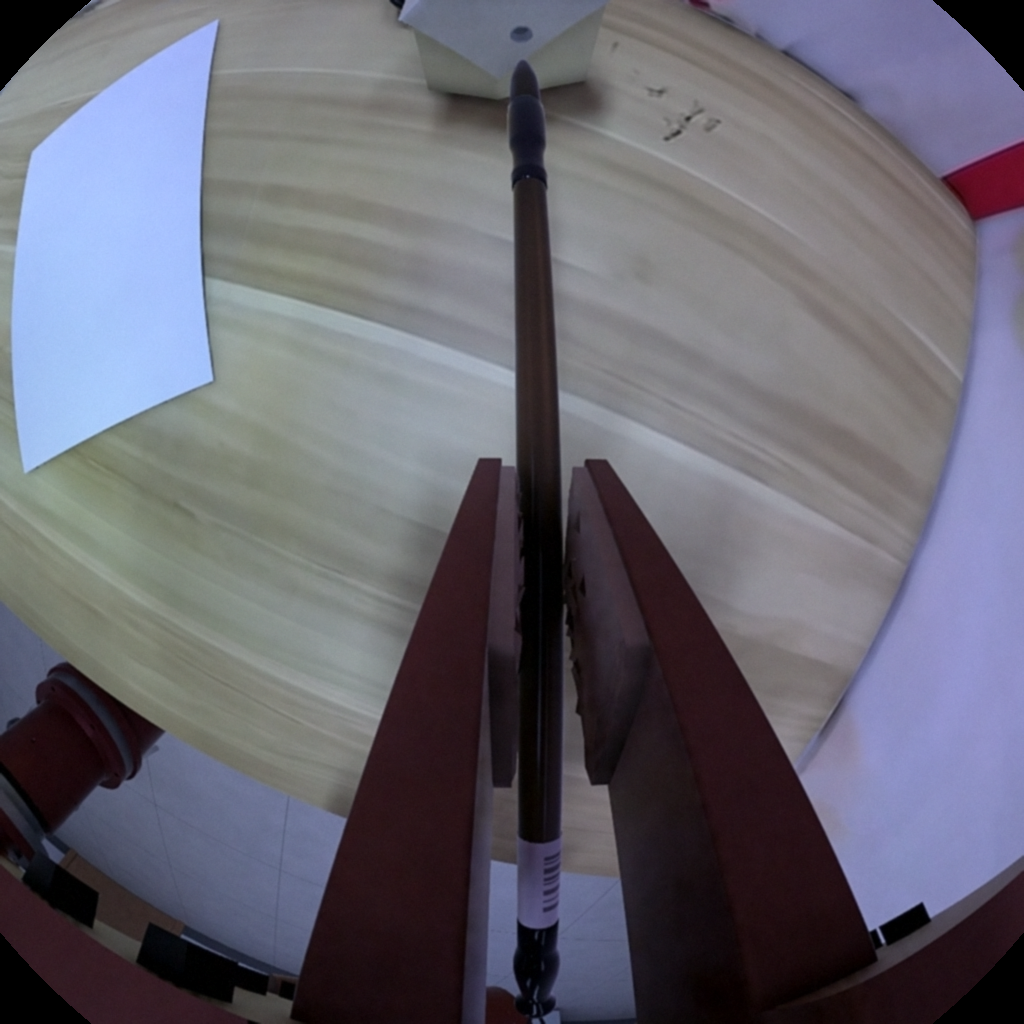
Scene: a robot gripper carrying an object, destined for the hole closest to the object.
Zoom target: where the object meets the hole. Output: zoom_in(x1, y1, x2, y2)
zoom_in(460, 0, 600, 140)
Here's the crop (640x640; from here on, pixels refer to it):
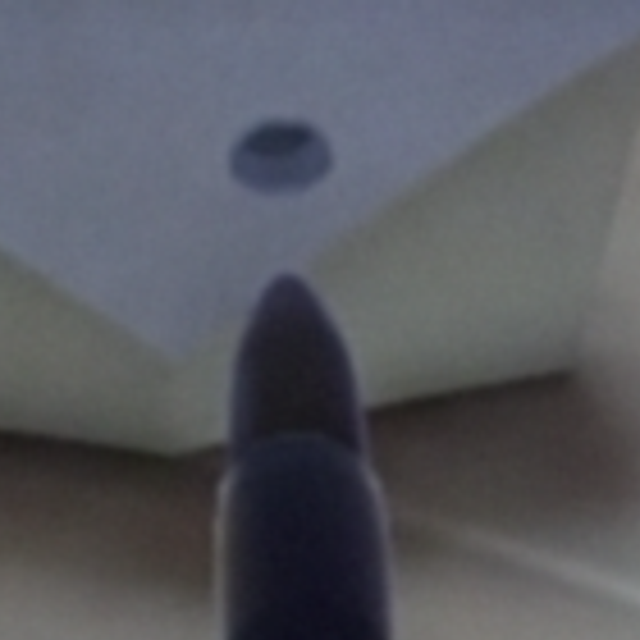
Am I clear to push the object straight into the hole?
No. Swing the object's tail end 2° right, pivoting on its leading end. Shift the object 1.0 mm right and 2.9 mm away from the camera. Then guide it straight in.
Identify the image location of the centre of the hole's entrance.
(279, 157)
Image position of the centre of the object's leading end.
(287, 273)
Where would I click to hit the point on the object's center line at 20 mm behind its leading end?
(293, 386)
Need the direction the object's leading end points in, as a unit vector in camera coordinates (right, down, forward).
[-0.01, -0.99, 0.14]
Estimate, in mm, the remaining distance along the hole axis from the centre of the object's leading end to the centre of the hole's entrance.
31.4 mm
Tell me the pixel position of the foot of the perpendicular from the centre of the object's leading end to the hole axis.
(306, 302)
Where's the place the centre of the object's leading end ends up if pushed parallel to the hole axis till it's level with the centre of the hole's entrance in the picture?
(262, 131)
